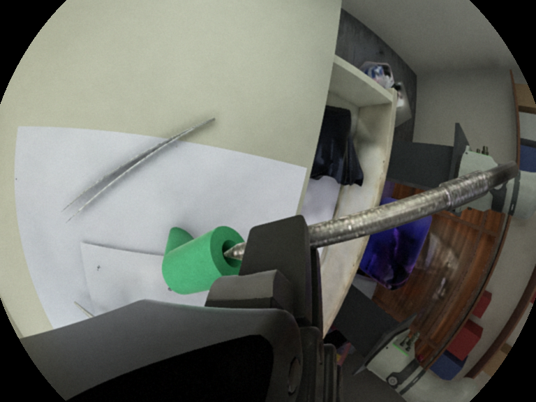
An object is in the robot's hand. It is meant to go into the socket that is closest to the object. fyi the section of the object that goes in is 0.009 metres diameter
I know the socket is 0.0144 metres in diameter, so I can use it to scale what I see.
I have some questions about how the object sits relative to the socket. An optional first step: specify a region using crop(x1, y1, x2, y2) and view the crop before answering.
crop(160, 210, 260, 310)
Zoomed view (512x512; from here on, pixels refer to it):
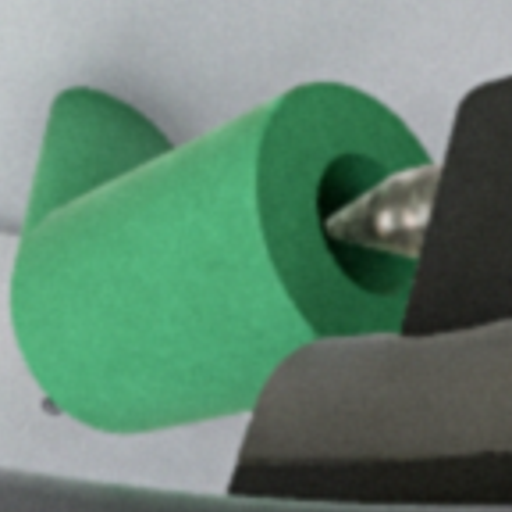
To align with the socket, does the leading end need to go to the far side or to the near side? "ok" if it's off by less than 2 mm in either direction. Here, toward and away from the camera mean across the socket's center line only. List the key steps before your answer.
Leading end at (329, 228), socket at (370, 223)
Gap along the axis ≈ 2.7 mm
Pushed straight in, it lands at (309, 236)
Its miss has a component of 61.2 px to the near side
Scale that way ≈ 6.88 px/mm
Offset = 61.2 / 6.88 = 8.9 mm
So: far side
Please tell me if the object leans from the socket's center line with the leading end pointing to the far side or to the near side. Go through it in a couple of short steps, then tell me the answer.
If it were straight, the object would be seen about 49° from end-on
It's seen about 56° from end-on
Its back end leans 56 - 49 = 7° to the far side, so its leading end points to the near side
So: near side
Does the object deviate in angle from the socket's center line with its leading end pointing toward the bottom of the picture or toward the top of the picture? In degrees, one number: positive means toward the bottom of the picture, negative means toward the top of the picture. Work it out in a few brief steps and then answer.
Leading end at (329, 228)
10 mm back along its center line: (427, 211)
If it were straight, that would be at (414, 195)
The difference has a component of 19.8 px toward the bottom of the picture
At about 12.06 px/mm, that's 19.8 / 12.06 = 1.6 mm
Its back end leans asin(1.6 / 10) = 9° that way, so its leading end points toward the top of the picture
So: -9
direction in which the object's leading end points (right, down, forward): [-0.92, 0.26, 0.31]
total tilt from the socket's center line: 12°
